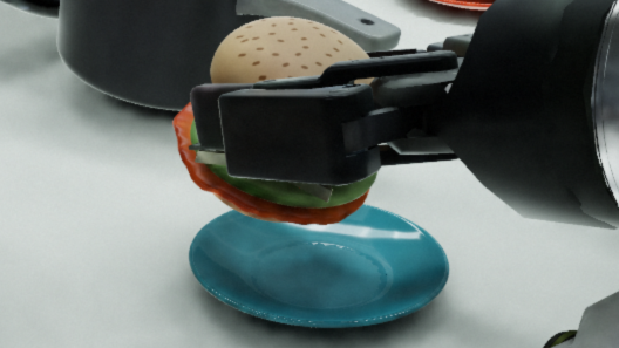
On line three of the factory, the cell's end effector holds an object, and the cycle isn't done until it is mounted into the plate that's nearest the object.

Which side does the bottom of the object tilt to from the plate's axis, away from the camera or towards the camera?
Away
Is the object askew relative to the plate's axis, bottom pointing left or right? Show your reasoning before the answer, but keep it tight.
Bottom at [259, 181]
50 mm back along its center line: [299, 79]
If it were straight, that would be at [264, 61]
The difference has a component of 35.9 px right
At about 2.69 px/mm, that's 35.9 / 2.69 = 13.3 mm
Its back end leans asin(13.3 / 50) = 15° that way, so its bottom points left
=> Left
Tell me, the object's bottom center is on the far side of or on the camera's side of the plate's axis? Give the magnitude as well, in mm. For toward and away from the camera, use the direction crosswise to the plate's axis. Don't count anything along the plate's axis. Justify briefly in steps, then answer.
Bottom at [259, 181], plate at [319, 255]
Gap along the axis ≈ 21.7 mm
Pushed straight in, it lands at [258, 231]
Its miss has a component of 21.1 px away from the camera
Scale that way ≈ 1.23 px/mm
Offset = 21.1 / 1.23 = 17.2 mm
=> Far side, 17.2 mm
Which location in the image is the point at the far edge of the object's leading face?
[265, 144]
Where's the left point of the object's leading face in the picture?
[198, 165]
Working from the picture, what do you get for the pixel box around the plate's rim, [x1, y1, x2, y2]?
[196, 199, 442, 319]
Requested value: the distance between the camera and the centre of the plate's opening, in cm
56.6 cm
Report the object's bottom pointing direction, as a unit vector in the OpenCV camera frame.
[-0.28, 0.78, 0.56]
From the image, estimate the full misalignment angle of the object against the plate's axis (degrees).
19°
